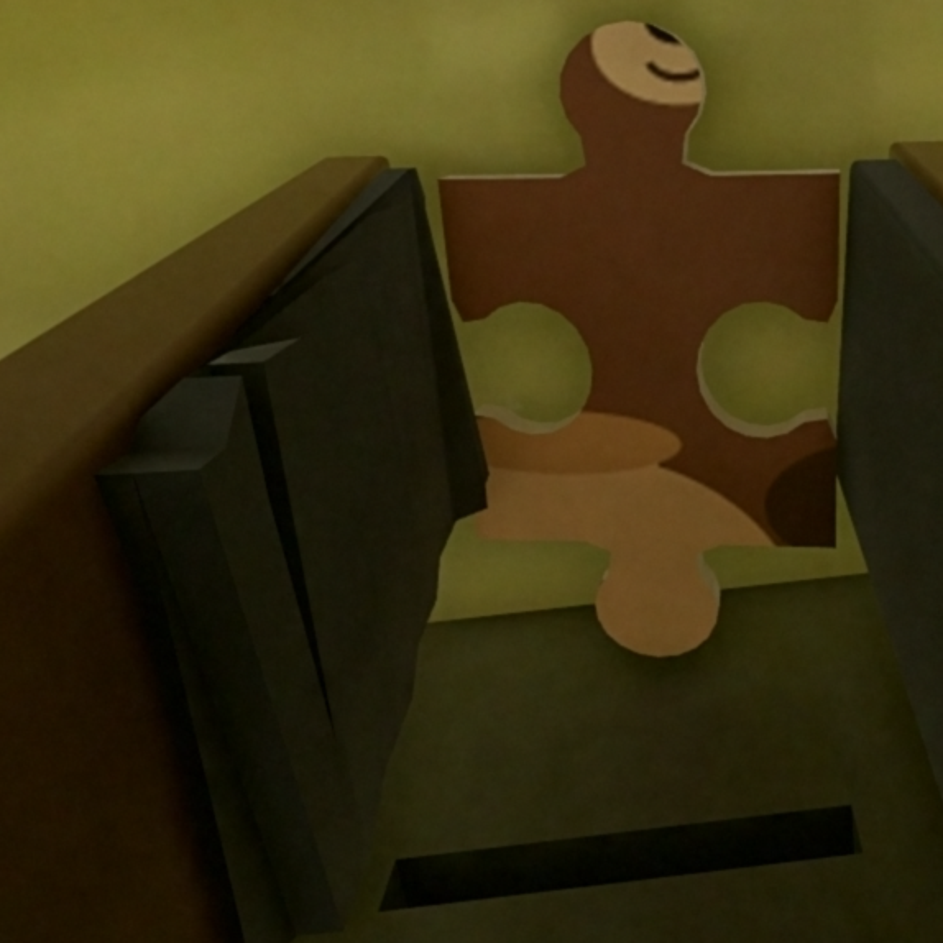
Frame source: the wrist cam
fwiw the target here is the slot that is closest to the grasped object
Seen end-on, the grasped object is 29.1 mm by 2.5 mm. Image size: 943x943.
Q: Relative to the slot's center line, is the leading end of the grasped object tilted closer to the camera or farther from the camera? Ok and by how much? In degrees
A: closer, 1 degree

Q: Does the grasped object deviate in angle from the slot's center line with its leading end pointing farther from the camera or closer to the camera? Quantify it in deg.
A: closer, 1 degree

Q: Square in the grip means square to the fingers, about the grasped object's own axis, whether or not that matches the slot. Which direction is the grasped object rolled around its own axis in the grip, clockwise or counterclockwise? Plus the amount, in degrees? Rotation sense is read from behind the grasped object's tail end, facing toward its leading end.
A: clockwise, 9 degrees

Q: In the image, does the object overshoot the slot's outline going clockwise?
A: Yes.

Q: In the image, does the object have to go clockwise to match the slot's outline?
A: No.

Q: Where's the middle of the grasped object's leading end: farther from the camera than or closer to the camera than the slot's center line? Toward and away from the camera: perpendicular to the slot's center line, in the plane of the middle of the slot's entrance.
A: farther

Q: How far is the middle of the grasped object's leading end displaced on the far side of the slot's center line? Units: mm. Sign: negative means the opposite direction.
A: 18.8

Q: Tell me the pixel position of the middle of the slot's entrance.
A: [623, 856]

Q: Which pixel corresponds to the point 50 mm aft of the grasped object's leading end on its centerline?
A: [630, 22]

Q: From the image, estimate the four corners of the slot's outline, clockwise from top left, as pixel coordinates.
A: [395, 859], [851, 804], [863, 853], [377, 912]

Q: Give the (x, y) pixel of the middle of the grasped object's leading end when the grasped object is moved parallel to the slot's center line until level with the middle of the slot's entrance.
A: [663, 664]

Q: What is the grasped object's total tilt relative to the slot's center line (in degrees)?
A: 4 degrees
